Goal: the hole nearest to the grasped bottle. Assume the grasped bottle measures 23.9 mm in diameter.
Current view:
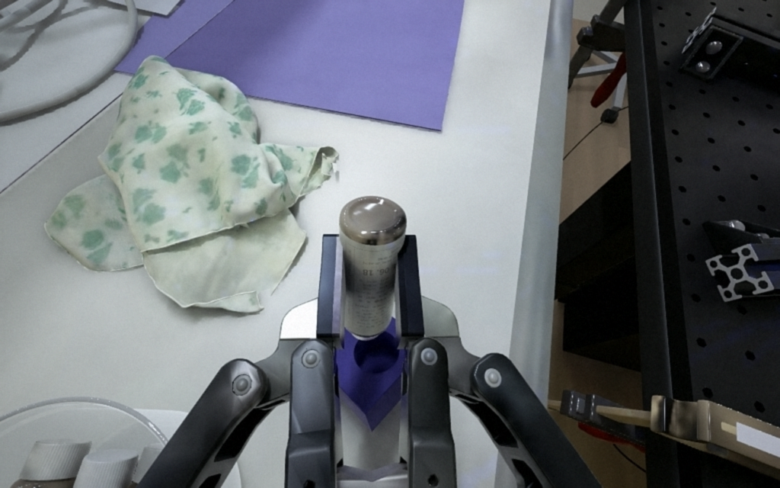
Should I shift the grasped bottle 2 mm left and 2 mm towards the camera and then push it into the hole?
Not yet. That move goes the wrong way. Tilt the grasped bottle's tail end 10° left, pivoting on its leading end. Move the grasped bottle 2 mm right and 2 mm towards the camera. Then guide it straight in.
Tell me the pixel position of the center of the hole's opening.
[376, 350]
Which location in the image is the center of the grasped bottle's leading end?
[365, 325]
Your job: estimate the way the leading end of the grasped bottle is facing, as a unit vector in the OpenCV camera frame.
[-0.09, 0.72, 0.69]
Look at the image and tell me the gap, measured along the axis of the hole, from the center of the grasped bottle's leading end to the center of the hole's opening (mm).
23
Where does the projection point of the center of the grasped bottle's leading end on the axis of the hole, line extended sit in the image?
[371, 327]
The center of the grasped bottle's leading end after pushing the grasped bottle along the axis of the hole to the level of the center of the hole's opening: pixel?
[371, 349]
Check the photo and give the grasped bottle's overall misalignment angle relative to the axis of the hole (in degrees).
10
